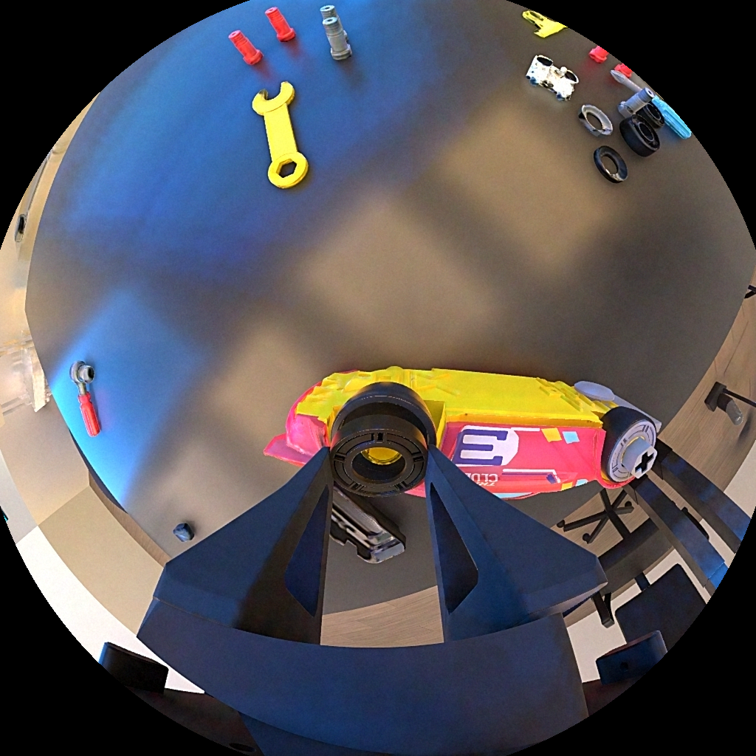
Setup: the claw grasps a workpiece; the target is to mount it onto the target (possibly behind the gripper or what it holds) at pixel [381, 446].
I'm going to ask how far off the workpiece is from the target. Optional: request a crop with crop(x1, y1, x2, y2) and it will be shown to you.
crop(300, 360, 460, 520)
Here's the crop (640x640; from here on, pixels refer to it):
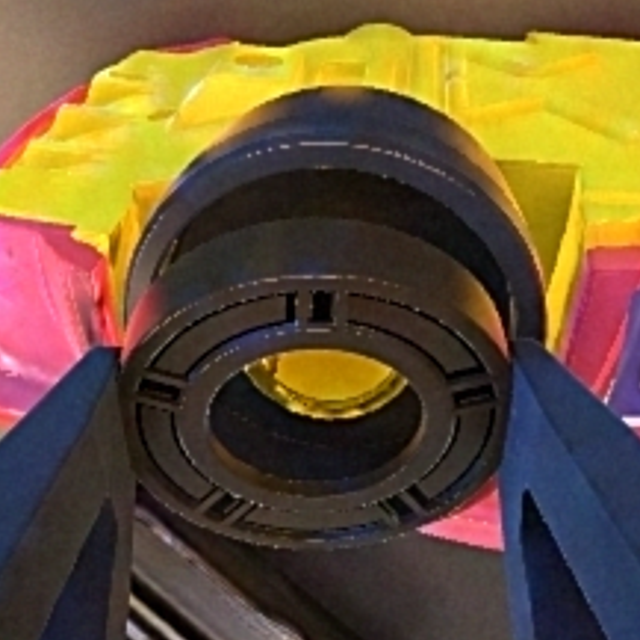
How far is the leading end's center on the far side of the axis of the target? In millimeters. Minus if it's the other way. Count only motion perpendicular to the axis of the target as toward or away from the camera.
-2
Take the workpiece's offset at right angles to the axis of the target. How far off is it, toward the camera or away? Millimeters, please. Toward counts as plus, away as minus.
+2 mm
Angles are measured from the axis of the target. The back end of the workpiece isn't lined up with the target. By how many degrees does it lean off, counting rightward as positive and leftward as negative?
+8.9°
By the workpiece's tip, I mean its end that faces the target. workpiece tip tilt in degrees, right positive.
-8.9
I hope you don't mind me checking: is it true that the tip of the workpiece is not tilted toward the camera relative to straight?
No
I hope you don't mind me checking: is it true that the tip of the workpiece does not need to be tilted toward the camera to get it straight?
Yes
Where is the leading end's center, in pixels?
(314, 368)
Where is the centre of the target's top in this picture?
(326, 344)
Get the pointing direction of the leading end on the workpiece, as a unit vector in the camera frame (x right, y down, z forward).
[-0.01, -0.49, 0.87]
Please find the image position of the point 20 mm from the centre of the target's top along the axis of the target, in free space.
(305, 451)
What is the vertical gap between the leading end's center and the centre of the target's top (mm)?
8
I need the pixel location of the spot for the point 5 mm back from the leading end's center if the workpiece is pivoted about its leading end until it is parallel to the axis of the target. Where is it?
(309, 394)
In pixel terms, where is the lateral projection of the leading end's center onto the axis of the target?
(318, 385)
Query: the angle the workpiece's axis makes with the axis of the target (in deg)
14.9
